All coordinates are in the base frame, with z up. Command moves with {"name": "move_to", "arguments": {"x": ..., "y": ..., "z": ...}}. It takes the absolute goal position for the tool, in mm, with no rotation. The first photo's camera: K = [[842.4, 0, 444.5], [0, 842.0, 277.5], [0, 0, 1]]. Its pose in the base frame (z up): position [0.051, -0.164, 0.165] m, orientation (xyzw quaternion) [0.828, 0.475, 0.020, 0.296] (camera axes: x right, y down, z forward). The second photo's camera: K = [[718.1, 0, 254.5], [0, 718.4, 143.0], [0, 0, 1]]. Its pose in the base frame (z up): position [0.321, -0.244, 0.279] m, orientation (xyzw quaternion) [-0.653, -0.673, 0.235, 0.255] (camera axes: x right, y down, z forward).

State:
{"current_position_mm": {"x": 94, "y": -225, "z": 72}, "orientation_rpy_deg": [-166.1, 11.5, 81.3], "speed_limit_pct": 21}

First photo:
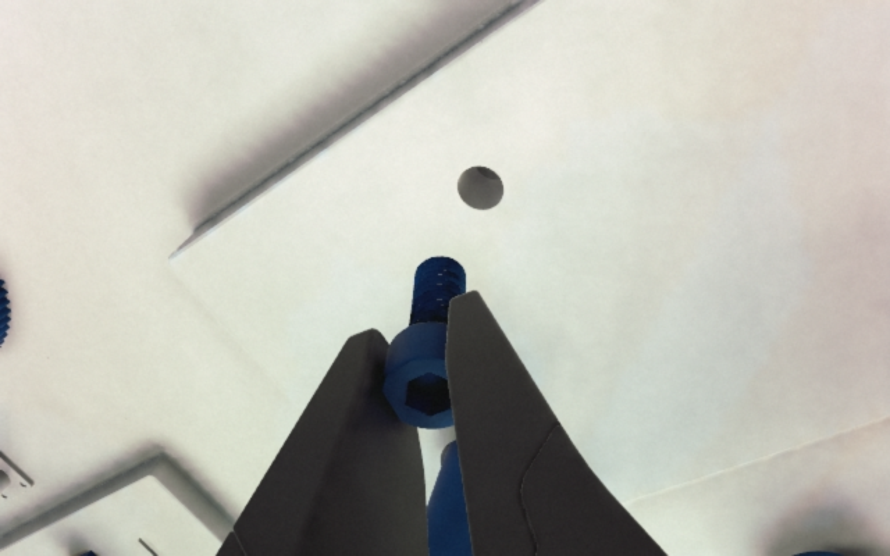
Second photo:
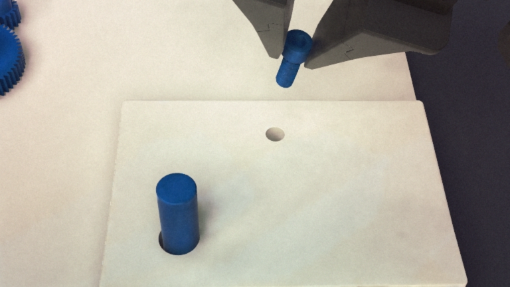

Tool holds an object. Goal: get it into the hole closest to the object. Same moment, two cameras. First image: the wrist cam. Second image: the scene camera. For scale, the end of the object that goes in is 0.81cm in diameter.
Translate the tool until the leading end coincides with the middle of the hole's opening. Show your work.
Now at {"x": 94, "y": -225, "z": 72}
Move by {"x": 0, "y": -2, "z": -35}
x: 94 + 0 = 94
y: -225 - 2 = -227
z: 72 - 35 = 37
Answer: {"name": "move_to", "arguments": {"x": 94, "y": -227, "z": 37}}
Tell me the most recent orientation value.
[-166.1, 11.5, 81.3]
